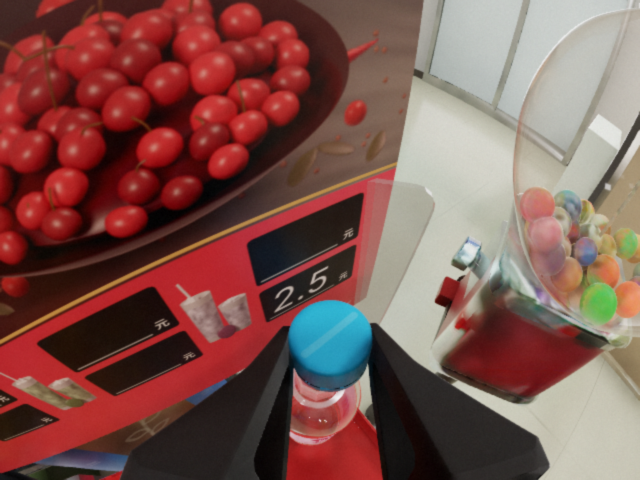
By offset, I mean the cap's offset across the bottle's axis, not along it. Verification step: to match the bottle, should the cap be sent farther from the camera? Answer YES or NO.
YES
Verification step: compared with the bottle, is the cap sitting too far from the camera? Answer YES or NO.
NO
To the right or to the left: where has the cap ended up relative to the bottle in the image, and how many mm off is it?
To the right, 3 mm
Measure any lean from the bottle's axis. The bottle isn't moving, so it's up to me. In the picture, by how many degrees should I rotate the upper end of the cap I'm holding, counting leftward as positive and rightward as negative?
-5°
